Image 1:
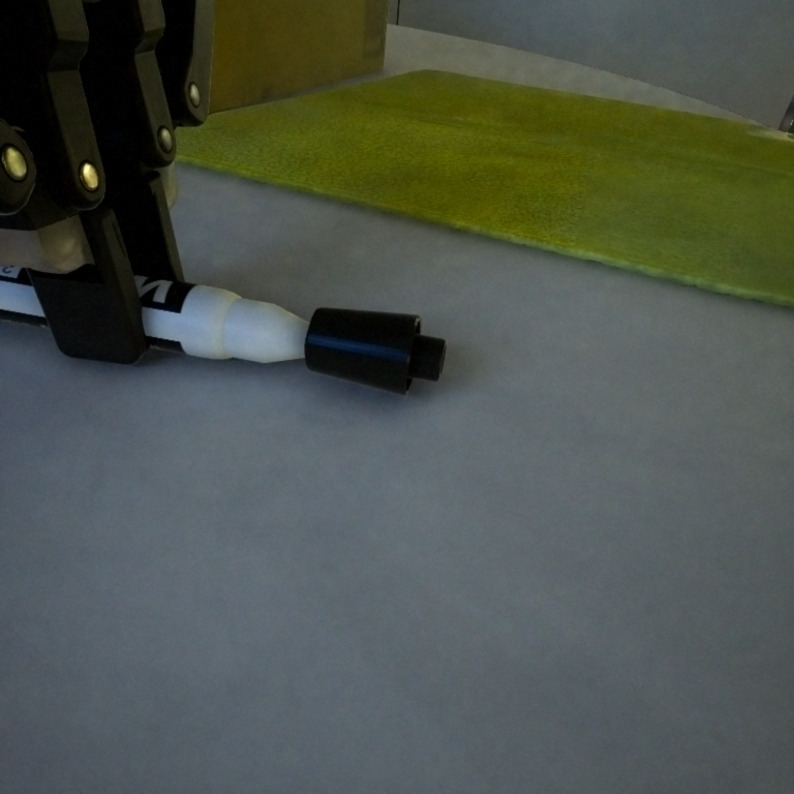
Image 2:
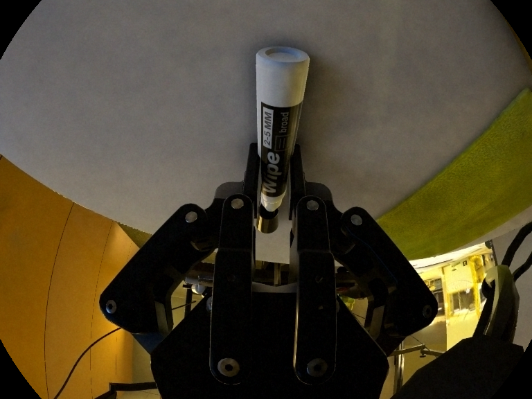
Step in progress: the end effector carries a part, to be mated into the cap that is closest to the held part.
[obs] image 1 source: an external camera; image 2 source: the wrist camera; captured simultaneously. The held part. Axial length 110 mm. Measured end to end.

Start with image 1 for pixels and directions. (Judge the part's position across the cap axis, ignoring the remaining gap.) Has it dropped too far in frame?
Yes
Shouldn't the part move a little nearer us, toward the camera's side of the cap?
Yes
